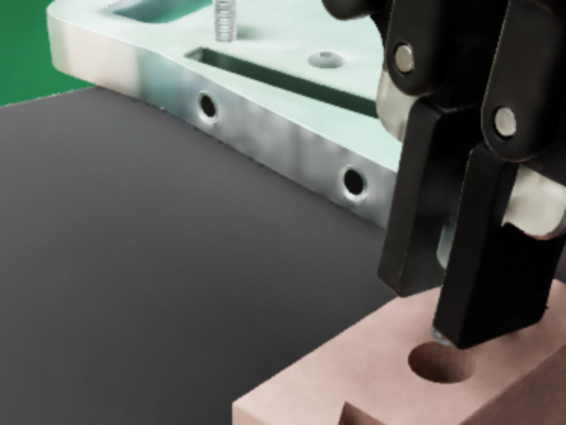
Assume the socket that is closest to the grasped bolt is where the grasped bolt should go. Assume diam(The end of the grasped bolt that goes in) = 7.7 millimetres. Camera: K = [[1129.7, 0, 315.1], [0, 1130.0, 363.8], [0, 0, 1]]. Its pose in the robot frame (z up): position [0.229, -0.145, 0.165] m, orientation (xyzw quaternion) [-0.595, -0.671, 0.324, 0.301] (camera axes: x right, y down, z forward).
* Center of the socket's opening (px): (442, 361)
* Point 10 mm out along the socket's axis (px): (447, 318)
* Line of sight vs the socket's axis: 53 deg
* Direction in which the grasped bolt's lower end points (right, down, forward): [-0.14, 0.76, 0.63]
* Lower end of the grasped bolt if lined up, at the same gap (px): (443, 358)
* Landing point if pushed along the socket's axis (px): (449, 337)
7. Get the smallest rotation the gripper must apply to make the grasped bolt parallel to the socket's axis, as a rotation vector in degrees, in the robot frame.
[7, -1, 0]
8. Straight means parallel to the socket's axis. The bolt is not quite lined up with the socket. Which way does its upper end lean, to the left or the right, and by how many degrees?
To the right, 7°
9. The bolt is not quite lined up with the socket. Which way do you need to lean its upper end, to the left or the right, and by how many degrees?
To the left, 7°
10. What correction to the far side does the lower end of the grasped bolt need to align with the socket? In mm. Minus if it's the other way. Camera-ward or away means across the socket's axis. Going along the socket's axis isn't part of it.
-8.1
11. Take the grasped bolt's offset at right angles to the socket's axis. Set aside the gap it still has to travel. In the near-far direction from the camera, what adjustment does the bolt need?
Move it nearer the camera.
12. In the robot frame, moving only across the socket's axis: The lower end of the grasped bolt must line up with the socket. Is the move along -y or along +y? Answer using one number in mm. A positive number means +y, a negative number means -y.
-1.1
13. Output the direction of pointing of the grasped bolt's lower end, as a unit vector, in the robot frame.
[-0.02, -0.13, -0.99]
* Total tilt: 7 deg
